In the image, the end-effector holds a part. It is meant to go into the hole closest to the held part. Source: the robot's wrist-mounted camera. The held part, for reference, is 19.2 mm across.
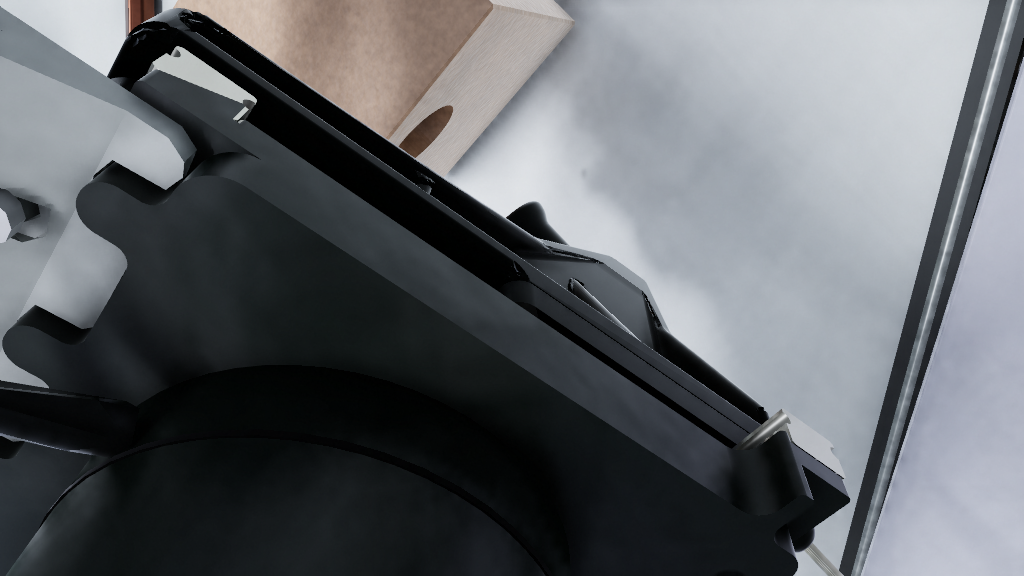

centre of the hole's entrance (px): (421, 138)
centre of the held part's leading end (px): (504, 225)
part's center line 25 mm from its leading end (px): (577, 302)
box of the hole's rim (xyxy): [388, 105, 453, 169]
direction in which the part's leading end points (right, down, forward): [-0.68, -0.72, 0.13]
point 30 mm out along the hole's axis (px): (512, 230)
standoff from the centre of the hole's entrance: 27 mm
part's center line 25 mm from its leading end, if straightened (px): (579, 301)
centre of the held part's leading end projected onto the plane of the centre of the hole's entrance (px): (424, 143)
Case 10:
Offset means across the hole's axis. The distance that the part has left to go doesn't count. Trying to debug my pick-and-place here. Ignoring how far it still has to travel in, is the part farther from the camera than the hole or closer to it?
Farther
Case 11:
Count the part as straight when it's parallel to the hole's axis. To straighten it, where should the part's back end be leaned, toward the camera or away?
It should be leaned away from the camera.
